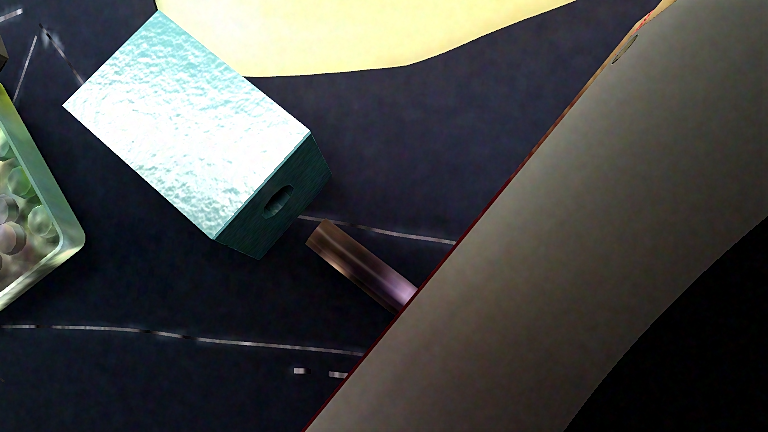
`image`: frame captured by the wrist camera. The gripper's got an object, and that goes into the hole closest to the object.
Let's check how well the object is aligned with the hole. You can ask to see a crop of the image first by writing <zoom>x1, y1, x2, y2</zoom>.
<zoom>240, 130, 450, 340</zoom>
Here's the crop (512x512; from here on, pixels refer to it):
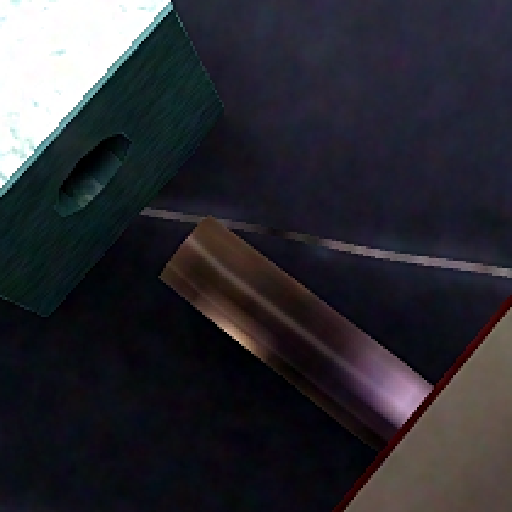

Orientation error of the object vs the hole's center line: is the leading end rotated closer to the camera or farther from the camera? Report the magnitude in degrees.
9° closer

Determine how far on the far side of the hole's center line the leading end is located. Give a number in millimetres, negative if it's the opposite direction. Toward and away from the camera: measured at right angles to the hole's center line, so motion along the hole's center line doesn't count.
5

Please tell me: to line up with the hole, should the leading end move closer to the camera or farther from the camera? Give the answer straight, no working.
closer
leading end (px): (184, 247)
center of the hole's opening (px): (93, 174)
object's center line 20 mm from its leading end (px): (308, 344)
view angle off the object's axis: 84°
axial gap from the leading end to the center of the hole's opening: 14 mm
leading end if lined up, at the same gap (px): (174, 244)
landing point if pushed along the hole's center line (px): (105, 179)
